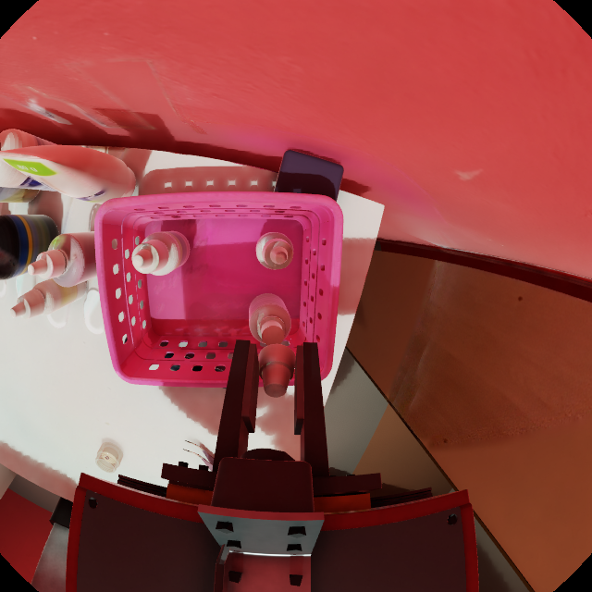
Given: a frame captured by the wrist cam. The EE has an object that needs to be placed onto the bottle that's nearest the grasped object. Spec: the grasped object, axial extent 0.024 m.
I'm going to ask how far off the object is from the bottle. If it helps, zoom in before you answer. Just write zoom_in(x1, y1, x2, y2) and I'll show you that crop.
zoom_in(250, 270, 370, 390)
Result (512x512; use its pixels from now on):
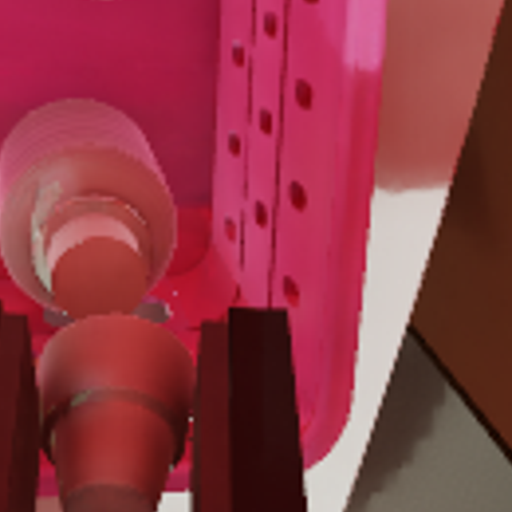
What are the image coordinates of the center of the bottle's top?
(99, 281)
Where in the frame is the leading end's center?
(117, 374)
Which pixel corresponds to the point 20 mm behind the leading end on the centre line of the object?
(110, 488)
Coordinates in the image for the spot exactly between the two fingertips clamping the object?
(115, 374)
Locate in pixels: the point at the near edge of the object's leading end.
(100, 311)
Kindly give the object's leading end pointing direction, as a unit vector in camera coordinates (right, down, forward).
[-0.02, -0.45, 0.89]
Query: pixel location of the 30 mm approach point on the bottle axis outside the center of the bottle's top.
(120, 375)
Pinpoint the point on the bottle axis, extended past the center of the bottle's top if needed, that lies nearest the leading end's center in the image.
(120, 374)
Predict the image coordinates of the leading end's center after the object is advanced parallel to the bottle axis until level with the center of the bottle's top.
(97, 281)
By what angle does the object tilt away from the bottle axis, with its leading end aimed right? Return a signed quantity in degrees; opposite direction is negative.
+10
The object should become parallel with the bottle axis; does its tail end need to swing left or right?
Right
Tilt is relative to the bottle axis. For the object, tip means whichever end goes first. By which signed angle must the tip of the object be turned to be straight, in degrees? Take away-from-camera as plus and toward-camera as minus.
+11°
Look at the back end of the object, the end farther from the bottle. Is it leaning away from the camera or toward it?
Away
